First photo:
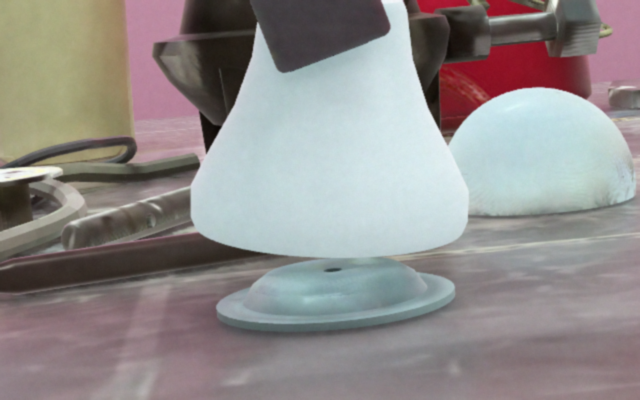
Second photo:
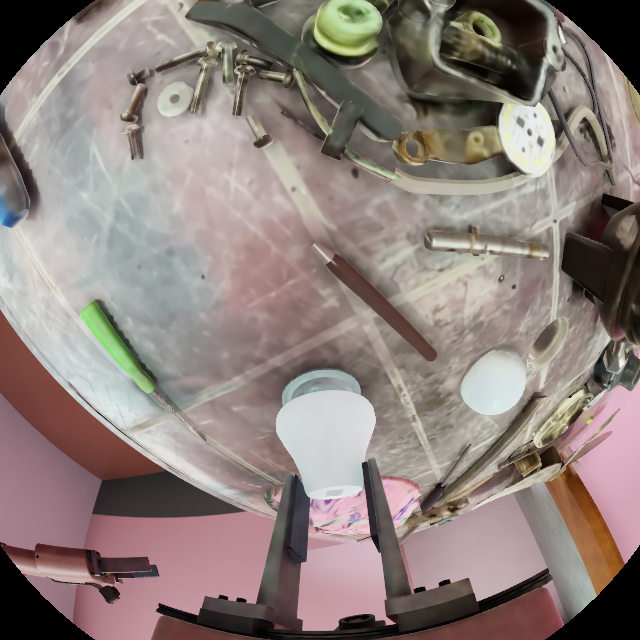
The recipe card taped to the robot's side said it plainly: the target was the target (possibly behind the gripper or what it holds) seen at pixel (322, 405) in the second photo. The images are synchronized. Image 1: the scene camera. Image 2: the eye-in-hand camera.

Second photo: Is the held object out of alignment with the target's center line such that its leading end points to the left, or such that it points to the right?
Right
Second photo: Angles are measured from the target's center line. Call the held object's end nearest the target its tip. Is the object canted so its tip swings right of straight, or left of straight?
Right
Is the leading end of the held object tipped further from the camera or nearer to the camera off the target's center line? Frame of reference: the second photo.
Nearer
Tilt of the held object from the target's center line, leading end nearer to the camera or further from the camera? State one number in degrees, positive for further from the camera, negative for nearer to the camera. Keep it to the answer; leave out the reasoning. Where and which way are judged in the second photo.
-7
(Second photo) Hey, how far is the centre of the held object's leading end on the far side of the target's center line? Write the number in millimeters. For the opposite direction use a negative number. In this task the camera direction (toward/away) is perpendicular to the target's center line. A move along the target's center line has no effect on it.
0
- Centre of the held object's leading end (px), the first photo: [328, 224]
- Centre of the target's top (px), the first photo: [332, 270]
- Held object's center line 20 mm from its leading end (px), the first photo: [330, 130]
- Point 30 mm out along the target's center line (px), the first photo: [320, 129]
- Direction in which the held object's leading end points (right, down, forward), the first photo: [-0.02, 0.98, 0.21]
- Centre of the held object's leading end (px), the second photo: [325, 417]
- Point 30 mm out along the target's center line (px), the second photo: [329, 445]
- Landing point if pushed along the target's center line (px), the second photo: [323, 405]
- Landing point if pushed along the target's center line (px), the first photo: [333, 270]
